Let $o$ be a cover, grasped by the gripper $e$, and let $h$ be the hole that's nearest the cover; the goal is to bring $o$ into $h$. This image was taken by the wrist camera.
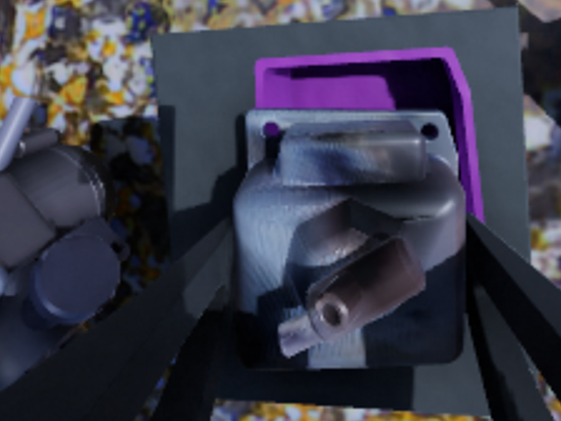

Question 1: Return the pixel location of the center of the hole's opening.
(368, 179)
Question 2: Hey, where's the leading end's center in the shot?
(352, 226)
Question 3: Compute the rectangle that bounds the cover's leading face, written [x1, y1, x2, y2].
[247, 106, 461, 342]
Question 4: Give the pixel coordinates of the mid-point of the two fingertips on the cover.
(349, 232)
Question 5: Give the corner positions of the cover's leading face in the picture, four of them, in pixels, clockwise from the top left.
(247, 106), (461, 109), (454, 342), (247, 341)
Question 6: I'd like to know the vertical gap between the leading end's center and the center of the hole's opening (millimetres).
5.8
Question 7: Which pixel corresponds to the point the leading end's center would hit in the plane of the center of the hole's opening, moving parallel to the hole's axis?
(355, 216)
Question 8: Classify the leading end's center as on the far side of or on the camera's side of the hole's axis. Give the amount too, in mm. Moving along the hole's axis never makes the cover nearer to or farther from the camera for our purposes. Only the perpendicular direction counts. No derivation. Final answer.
12.1 mm to the far side
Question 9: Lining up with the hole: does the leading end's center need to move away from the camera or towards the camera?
Towards
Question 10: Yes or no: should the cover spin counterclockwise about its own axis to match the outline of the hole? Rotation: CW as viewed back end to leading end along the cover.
Yes
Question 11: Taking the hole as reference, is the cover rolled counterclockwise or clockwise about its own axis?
Clockwise
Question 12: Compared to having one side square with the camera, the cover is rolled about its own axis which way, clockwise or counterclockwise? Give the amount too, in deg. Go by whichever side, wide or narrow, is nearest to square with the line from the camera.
2 degrees clockwise
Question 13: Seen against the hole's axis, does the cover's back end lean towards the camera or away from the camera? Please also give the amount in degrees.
2 degrees towards
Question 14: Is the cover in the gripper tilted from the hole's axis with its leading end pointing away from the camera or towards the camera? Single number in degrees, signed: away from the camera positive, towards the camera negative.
+2
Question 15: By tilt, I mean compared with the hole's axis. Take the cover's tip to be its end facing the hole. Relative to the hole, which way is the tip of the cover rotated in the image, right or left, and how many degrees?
Left, 8 degrees
